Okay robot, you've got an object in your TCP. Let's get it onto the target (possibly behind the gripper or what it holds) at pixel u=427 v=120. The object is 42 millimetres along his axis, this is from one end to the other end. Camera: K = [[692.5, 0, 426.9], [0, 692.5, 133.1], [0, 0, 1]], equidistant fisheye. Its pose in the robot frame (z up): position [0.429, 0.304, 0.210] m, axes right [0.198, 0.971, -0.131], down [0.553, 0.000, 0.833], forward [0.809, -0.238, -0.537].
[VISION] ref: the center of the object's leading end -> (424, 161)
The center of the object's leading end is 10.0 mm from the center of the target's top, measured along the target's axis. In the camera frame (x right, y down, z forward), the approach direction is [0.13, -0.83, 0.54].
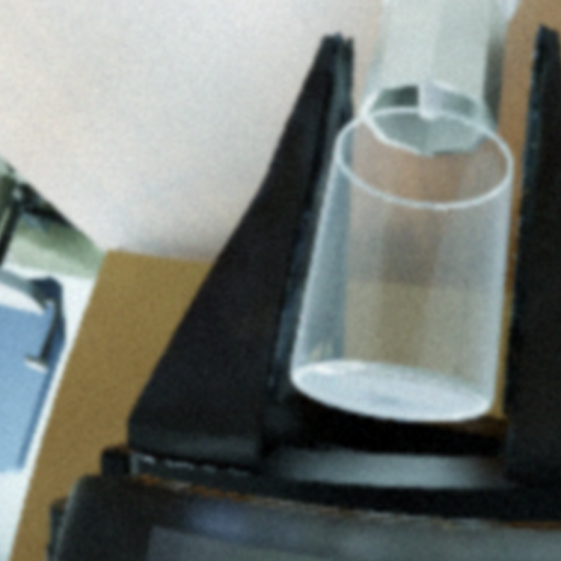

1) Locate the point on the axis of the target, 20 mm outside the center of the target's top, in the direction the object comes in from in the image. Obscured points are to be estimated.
(412, 217)
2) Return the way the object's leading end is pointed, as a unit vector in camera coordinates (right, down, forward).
[0.12, -0.81, 0.57]
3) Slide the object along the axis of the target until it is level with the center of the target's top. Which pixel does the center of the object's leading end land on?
(431, 113)
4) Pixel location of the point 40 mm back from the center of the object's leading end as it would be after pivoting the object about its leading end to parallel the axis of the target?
(388, 389)
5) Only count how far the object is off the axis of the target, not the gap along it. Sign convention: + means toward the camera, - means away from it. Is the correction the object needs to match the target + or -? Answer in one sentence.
The correction is -.
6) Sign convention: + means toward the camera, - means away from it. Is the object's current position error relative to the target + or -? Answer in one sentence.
The error is +.
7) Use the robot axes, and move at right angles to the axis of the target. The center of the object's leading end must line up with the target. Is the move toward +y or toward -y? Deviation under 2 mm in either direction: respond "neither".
neither
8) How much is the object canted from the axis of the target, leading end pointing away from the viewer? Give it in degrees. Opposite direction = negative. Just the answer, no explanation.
3
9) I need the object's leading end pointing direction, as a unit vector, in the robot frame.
[0.04, -0.02, -1.00]
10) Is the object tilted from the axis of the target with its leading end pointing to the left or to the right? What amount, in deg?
left, 1°
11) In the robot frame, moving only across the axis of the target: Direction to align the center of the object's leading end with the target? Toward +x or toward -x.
+x
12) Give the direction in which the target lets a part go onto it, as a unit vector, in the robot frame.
[0.00, 0.00, -1.00]
